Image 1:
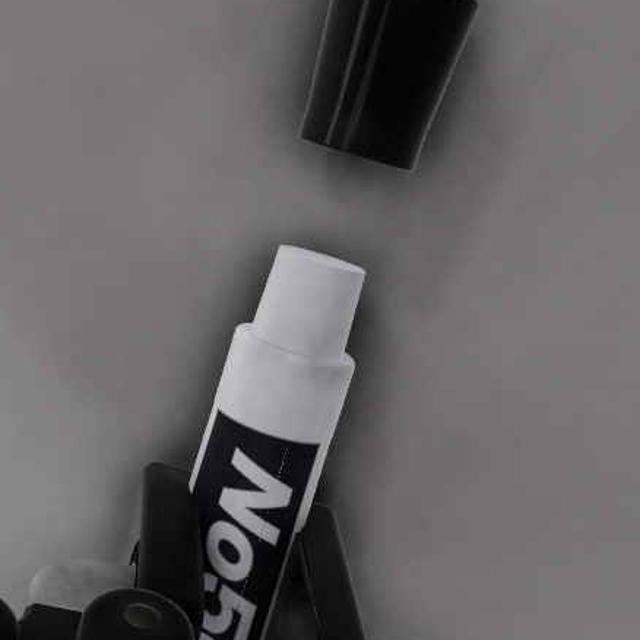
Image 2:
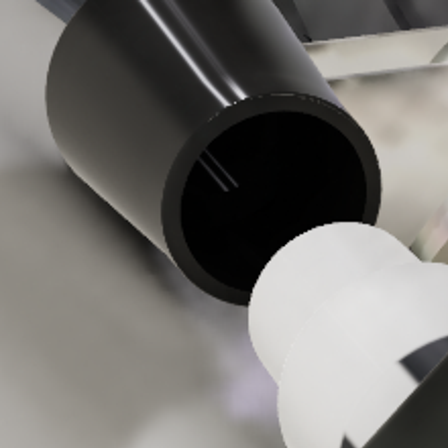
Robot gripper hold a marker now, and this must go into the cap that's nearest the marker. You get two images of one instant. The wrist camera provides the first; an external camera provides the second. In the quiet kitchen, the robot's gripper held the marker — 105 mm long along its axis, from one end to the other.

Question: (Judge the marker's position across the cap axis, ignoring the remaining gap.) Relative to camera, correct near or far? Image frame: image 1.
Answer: Near

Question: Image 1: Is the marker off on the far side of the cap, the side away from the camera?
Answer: Yes

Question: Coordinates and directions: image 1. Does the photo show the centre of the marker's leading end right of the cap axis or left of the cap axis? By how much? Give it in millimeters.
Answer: 0.0 mm
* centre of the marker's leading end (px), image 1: [322, 258]
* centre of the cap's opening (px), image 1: [354, 155]
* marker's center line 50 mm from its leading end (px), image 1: [218, 596]
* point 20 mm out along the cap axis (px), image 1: [309, 298]
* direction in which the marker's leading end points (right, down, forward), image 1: [0.28, -0.95, -0.13]
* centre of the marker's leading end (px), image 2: [336, 308]
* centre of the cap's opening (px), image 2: [274, 202]
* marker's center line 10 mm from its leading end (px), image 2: [390, 369]
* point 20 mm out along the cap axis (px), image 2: [376, 320]
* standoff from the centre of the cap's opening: 14.5 mm
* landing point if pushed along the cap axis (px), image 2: [263, 223]
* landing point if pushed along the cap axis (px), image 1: [355, 155]

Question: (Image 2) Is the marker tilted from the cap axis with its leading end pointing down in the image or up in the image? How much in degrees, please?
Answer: 0 degrees
